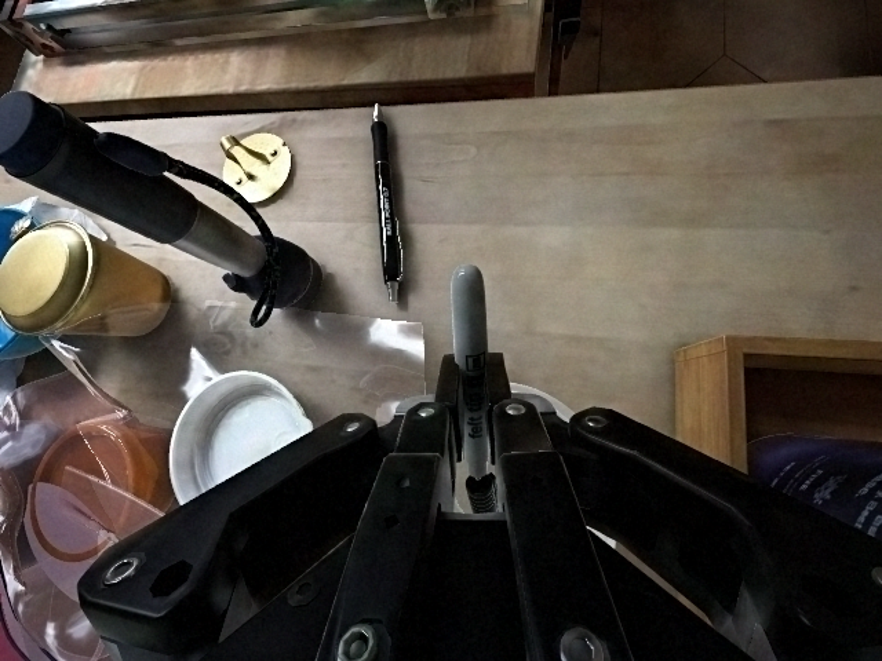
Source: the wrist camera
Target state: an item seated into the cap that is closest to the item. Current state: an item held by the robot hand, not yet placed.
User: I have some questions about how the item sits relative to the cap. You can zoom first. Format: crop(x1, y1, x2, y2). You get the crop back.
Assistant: crop(430, 410, 570, 550)
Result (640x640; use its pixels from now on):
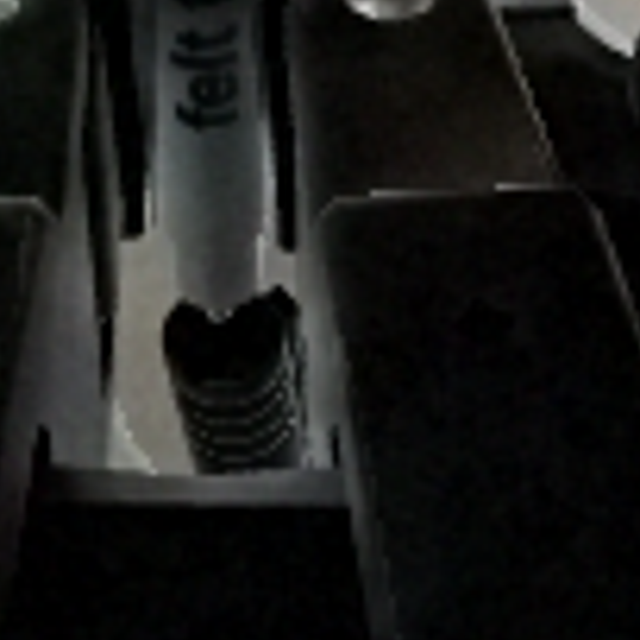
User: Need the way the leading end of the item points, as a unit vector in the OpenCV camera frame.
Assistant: [0.09, 0.83, 0.56]
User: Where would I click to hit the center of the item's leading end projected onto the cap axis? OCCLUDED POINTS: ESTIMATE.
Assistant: [217, 315]
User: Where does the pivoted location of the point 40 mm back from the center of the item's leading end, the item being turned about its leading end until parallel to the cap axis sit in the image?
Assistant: [155, 25]
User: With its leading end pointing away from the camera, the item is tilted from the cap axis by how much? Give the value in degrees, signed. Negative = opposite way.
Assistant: 2
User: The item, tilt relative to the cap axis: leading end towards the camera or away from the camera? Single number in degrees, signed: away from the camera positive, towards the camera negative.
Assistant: 2
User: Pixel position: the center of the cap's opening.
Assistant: [221, 332]
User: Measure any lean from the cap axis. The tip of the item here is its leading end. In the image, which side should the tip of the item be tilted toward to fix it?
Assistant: Right
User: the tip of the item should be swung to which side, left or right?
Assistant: right
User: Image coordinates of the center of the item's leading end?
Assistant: [218, 314]
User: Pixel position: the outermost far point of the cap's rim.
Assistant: [211, 286]
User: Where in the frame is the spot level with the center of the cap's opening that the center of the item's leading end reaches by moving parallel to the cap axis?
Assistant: [222, 331]
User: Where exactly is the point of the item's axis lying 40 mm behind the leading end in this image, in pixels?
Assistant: [203, 30]
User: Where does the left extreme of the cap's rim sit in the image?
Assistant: [168, 344]
